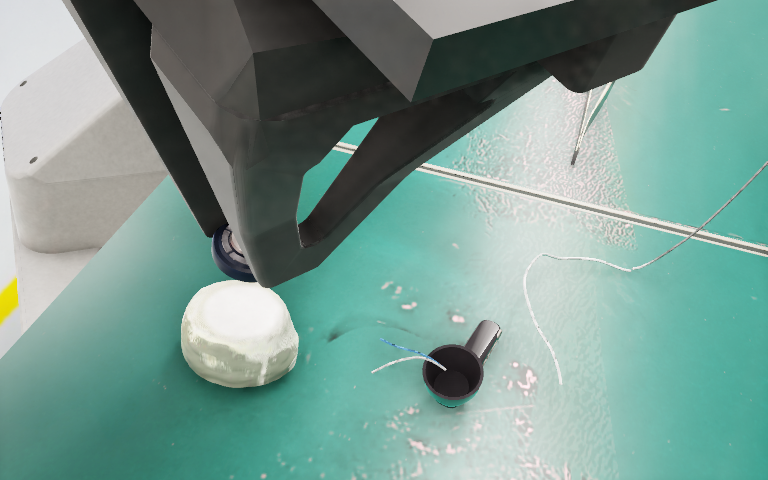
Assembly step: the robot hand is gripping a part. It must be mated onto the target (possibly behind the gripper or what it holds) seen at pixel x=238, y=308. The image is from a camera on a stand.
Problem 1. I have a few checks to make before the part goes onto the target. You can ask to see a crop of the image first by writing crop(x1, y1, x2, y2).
crop(160, 230, 340, 410)
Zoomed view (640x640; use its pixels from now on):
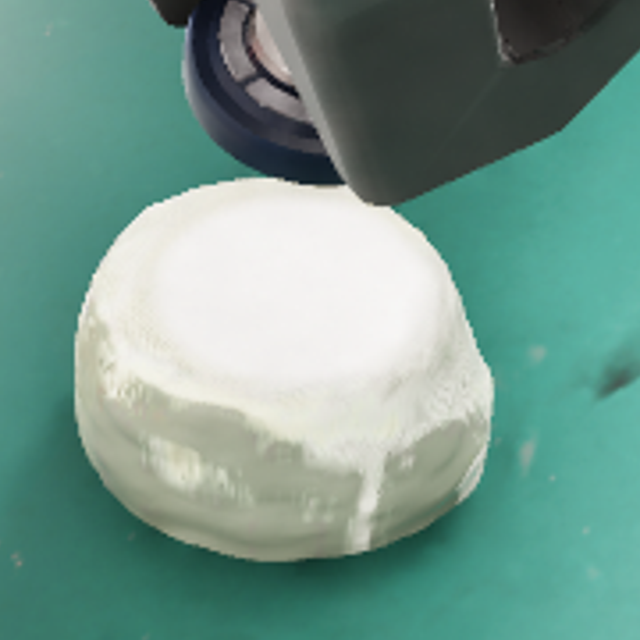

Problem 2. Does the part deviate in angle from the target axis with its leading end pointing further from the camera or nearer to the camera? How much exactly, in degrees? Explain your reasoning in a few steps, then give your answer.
If it were straight, the part would be seen about 50° from end-on
It's seen about 39° from end-on
Its tail end leans 50 - 39 = 11° nearer to the camera, so its leading end points further from the camera
=> 11° further
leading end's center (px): x=316, y=81
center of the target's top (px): x=277, y=280
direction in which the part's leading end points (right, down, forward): [-0.27, 0.63, 0.73]
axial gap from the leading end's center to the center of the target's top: 16.7 mm
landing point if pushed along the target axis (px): x=312, y=281
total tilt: 14°
